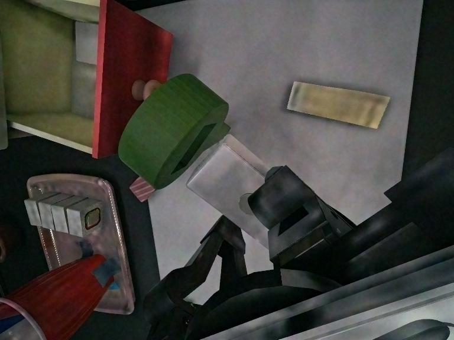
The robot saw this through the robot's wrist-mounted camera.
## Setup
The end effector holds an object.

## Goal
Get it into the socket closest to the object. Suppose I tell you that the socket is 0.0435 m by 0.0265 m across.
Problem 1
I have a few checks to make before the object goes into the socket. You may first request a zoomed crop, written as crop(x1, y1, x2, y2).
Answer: crop(120, 80, 280, 240)
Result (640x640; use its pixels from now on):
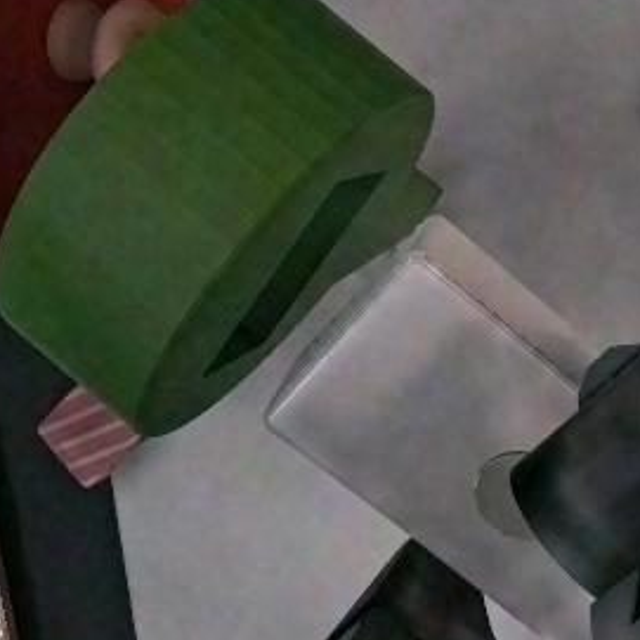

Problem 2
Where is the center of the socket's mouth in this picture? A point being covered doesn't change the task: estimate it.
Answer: (296, 272)

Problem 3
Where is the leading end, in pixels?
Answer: (344, 311)

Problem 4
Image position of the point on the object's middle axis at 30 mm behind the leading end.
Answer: (484, 426)

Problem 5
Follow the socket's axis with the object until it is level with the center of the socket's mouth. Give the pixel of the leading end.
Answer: (281, 258)

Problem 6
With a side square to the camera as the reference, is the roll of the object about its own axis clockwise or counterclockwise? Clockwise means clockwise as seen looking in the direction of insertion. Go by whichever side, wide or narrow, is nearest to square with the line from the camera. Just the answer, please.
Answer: Counterclockwise

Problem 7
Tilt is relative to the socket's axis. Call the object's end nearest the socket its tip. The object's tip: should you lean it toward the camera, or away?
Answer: away

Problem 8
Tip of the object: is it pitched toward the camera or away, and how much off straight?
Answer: Toward, 13°

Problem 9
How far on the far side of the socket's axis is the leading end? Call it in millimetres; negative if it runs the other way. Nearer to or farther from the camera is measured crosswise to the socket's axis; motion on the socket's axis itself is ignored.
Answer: -16
